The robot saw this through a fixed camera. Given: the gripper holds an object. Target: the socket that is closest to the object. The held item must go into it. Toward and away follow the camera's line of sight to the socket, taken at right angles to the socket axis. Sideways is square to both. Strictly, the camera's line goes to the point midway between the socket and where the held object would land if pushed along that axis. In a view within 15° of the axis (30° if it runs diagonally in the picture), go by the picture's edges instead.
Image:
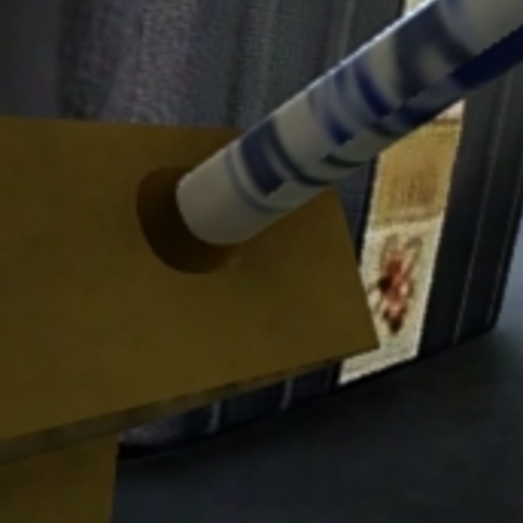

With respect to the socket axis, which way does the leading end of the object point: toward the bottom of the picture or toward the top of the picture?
down
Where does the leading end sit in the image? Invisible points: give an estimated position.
(211, 212)
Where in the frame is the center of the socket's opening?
(193, 219)
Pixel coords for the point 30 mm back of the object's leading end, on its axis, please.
(469, 35)
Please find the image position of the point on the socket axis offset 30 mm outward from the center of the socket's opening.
(457, 93)
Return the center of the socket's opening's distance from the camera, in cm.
8.5 cm
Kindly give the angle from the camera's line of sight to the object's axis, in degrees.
43°
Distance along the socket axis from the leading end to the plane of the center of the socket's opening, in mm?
2.6 mm
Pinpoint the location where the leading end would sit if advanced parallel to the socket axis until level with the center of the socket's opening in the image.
(191, 221)
